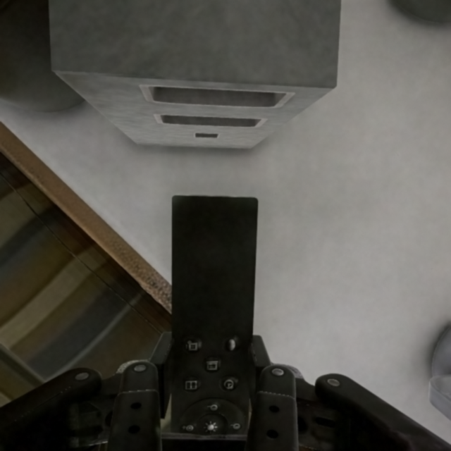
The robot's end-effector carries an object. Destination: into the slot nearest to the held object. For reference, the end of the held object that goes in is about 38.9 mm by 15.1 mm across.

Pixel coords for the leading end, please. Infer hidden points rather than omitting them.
[214, 195]
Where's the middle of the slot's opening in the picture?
[210, 121]
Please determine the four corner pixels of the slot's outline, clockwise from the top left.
[159, 114], [261, 119], [253, 127], [163, 123]
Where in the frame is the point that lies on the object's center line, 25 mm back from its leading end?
[213, 247]
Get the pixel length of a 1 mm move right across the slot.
2.4
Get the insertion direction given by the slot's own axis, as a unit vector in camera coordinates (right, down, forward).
[0.02, -0.99, -0.11]
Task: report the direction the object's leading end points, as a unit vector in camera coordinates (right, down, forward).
[0.03, -0.99, -0.14]
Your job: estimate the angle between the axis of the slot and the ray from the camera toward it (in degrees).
77.9°
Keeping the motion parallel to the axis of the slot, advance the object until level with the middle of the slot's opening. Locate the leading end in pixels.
[215, 126]
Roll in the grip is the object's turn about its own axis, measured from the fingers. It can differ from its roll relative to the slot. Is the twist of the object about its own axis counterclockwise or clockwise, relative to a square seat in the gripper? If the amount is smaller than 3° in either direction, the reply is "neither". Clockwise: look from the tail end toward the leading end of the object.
Clockwise
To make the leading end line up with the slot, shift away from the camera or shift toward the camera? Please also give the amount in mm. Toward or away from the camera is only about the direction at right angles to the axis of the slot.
Toward, 10.7 mm
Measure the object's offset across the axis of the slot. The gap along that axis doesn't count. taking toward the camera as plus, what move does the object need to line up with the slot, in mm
+10.7 mm
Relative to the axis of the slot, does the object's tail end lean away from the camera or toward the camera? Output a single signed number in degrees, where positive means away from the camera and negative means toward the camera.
2.1
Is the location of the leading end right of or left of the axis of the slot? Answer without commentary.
Right
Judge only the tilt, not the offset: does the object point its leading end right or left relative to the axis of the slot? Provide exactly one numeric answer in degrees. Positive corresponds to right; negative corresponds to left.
0.7
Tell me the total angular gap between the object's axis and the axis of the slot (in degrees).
2.2°
